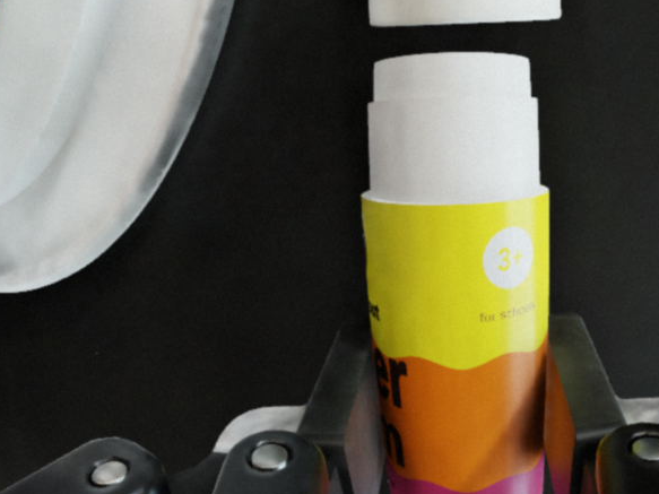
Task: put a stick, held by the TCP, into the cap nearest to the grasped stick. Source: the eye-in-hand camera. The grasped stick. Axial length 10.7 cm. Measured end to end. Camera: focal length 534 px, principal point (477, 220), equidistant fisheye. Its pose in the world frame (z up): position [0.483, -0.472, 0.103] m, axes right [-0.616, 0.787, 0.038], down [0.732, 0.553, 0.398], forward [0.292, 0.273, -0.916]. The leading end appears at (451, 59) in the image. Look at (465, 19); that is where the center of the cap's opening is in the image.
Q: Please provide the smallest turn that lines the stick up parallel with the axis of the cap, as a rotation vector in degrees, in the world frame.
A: [-8, 10, 1]
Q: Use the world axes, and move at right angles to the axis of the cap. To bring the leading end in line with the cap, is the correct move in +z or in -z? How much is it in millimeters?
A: Unclear from this view: probably between 11.0 mm -z and 8.0 mm +z. I'd look again from closer, or from another side.
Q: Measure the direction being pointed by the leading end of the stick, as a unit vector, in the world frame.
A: [-0.76, -0.61, -0.22]
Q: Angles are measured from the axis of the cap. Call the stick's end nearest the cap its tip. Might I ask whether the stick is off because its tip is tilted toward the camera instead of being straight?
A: No
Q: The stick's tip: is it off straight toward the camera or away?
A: Away, by 13.0°.
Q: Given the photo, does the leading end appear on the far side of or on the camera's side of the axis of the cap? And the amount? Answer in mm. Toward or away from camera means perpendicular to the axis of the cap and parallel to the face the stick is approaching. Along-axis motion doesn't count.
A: Can't tell exactly from this view: probably between 11.0 mm to the camera's side and 9.0 mm to the far side. A closer look or another angle would help.
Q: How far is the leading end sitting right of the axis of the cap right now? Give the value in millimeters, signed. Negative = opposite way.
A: -2.4
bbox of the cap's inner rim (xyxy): [377, 15, 553, 25]
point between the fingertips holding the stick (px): (462, 364)
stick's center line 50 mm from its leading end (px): (461, 362)
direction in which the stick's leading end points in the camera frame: [-0.02, -0.98, -0.19]
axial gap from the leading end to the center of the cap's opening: 6.0 mm
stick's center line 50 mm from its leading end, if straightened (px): (465, 330)
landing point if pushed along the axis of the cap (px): (449, 20)
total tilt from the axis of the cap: 13.0°
